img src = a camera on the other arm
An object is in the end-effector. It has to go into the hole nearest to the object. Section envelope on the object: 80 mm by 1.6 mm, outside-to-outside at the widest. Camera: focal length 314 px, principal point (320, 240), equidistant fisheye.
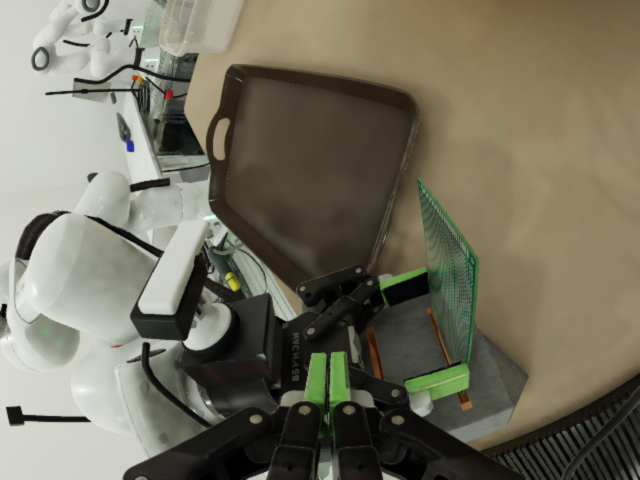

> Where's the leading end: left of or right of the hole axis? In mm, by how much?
0.6 mm left

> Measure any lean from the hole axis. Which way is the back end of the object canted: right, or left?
It's canted right.

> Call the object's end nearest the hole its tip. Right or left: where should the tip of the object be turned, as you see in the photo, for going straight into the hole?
right

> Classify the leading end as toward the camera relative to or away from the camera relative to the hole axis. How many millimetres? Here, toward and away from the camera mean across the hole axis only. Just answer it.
3.9 mm away

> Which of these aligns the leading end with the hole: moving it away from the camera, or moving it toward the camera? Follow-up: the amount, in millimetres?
3.9 mm toward
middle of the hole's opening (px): (447, 353)
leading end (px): (446, 348)
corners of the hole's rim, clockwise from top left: (428, 313), (435, 311), (469, 401), (461, 404)
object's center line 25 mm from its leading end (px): (447, 328)
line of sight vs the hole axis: 31°
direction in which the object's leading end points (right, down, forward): [0.28, 0.79, 0.54]
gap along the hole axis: 1.0 mm
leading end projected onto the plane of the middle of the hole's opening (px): (446, 349)
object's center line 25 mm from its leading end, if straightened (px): (444, 329)
